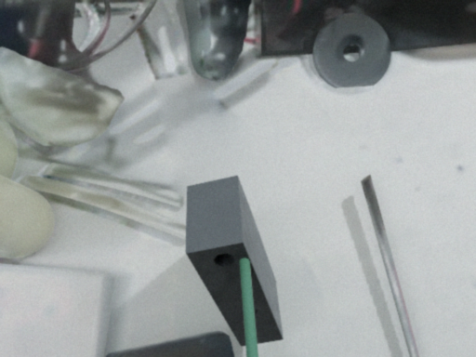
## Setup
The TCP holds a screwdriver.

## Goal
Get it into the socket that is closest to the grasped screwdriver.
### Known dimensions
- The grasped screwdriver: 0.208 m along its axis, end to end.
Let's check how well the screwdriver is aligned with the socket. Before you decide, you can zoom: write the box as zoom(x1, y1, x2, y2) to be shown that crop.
zoom(180, 210, 290, 320)
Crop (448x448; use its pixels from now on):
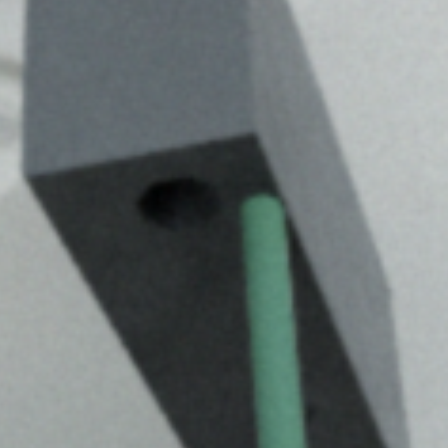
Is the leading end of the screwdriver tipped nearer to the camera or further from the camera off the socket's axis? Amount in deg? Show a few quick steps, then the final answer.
If it were straight, the screwdriver would be seen about 57° from end-on
It's seen about 57° from end-on
Its rear end leans 57 - 57 = 0°
Answer: 0°
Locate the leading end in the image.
[262, 207]
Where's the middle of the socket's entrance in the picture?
[180, 205]
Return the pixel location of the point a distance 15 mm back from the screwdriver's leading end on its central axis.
[272, 330]
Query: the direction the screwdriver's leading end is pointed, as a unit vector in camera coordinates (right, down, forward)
[-0.06, -0.73, 0.68]
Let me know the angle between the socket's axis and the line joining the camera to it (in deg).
56
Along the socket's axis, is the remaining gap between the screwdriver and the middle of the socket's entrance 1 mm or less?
Yes
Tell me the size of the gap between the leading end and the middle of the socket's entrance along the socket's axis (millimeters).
0.6
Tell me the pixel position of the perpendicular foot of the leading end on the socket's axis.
[180, 209]
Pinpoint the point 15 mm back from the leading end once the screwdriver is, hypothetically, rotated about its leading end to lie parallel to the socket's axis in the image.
[272, 329]
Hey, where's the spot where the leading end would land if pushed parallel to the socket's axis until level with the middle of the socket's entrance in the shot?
[262, 203]
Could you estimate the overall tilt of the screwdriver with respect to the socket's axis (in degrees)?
1
